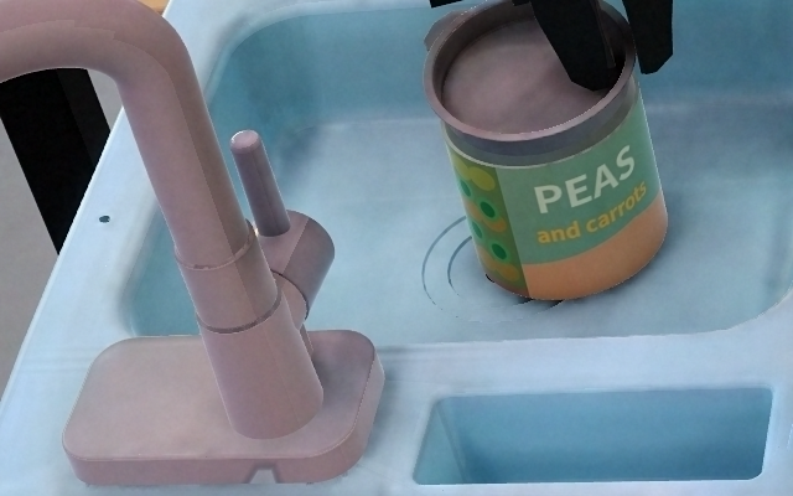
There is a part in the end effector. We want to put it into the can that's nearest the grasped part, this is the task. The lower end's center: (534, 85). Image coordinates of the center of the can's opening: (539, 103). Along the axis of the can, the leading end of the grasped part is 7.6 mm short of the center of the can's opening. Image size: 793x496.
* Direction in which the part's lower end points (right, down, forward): [0.22, 0.66, 0.72]
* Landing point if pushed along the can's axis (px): (539, 105)
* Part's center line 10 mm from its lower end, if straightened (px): (528, 60)
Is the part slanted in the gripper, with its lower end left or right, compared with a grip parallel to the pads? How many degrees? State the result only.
1 deg left
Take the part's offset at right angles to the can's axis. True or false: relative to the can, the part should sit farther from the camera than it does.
True
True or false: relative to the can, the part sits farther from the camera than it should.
False
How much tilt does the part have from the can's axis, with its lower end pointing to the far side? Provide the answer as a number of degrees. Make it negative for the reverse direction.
7
